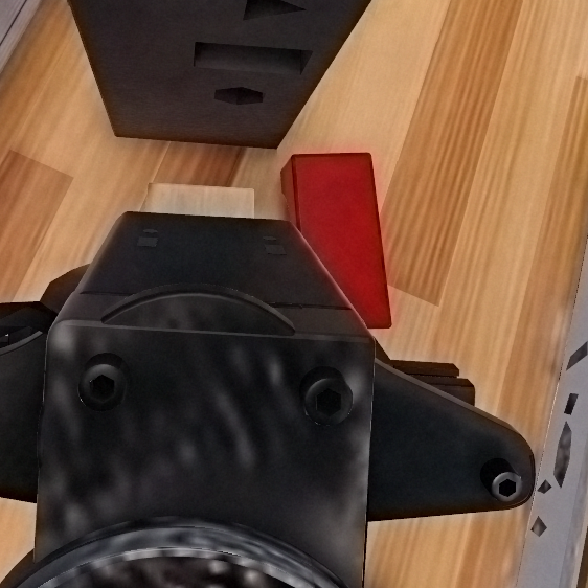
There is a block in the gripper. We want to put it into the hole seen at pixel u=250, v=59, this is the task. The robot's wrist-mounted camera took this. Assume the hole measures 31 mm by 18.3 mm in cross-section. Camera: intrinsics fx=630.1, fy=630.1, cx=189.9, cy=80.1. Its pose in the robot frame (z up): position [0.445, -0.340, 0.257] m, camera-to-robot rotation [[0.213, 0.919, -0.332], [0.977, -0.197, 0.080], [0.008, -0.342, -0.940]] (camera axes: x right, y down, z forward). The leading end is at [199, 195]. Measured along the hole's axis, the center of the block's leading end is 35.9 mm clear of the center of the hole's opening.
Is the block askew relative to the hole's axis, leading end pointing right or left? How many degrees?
left, 1.1°

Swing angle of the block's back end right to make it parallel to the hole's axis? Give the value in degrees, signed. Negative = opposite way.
-1.1

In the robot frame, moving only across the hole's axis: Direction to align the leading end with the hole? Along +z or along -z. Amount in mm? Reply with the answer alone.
+z, 13.7 mm

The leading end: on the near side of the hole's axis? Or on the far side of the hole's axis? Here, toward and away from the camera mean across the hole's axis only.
far side

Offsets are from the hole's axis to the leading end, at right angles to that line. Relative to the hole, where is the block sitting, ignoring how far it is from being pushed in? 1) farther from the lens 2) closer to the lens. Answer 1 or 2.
1

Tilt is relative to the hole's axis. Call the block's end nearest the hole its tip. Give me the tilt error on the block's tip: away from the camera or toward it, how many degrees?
Away from the camera, 16.6°

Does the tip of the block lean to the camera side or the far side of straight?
It leans to the far side, by 16.6°.

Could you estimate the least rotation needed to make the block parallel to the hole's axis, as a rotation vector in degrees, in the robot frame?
[5, 16, 0]

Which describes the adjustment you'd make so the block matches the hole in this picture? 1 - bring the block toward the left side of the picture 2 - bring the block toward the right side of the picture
2

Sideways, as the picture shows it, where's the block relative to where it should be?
Too far left

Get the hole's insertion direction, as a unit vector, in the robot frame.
[-0.96, 0.28, 0.00]

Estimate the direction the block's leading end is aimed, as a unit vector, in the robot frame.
[-0.92, 0.26, -0.29]

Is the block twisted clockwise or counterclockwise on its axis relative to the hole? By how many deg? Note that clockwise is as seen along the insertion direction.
counterclockwise, 0.8°

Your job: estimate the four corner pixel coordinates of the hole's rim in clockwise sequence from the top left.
[195, 41], [313, 50], [300, 75], [193, 67]

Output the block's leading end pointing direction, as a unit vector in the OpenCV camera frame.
[0.06, -0.80, 0.60]

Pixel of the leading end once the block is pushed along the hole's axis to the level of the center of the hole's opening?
[208, 74]

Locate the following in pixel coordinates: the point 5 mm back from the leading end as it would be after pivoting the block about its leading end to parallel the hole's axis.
[198, 214]
